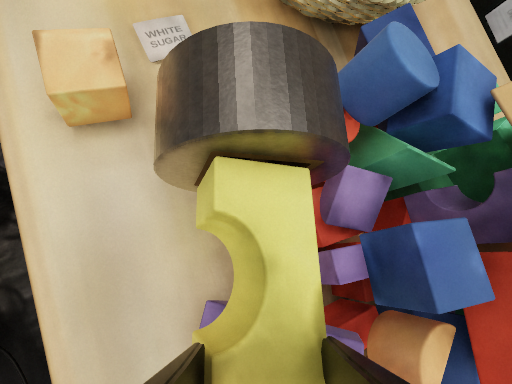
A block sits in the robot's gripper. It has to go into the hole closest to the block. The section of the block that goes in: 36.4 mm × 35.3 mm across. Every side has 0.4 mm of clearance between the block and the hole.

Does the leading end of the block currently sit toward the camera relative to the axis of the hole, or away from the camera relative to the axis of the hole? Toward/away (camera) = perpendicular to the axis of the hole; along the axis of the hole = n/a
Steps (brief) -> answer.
Leading end at x=248, y=178, hole at x=252, y=174
Gap along the axis ≈ 3.4 mm
Pushed straight in, it lands at x=248, y=170
Its miss has a component of 4.6 px toward the camera
Scale that way ≈ 0.73 px/mm
Offset = 4.6 / 0.73 = 6.3 mm
Final answer: Toward

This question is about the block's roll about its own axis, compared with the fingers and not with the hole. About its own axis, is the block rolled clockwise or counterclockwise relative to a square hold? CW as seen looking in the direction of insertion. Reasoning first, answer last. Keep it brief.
Across its leading end, its midline runs from x=204, y=173 to x=288, y=182
Square in the fingers, that would run from x=204, y=179 to x=293, y=176
So it's rolled about 22° clockwise
Final answer: Clockwise

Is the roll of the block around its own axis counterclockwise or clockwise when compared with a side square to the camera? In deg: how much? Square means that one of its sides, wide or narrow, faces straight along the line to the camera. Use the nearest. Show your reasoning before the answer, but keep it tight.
Across its leading end, its midline runs from x=204, y=173 to x=288, y=182
Square to the camera, that would run from x=204, y=179 to x=293, y=176
So it's rolled about 21° clockwise
Final answer: 21° clockwise

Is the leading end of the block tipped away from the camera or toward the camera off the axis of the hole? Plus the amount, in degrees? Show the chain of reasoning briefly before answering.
If it were straight, the block would be seen about 73° from end-on
It's seen about 69° from end-on
Its tail end leans 73 - 69 = 4° toward the camera, so its leading end points away from the camera
Final answer: 4° away

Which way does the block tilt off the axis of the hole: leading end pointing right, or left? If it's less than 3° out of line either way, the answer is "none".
none

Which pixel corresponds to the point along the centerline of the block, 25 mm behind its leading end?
x=250, y=239

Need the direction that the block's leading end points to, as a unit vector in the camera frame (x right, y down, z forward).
[-0.04, -0.95, 0.30]

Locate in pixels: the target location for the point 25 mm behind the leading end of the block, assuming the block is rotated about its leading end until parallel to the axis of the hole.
x=252, y=240
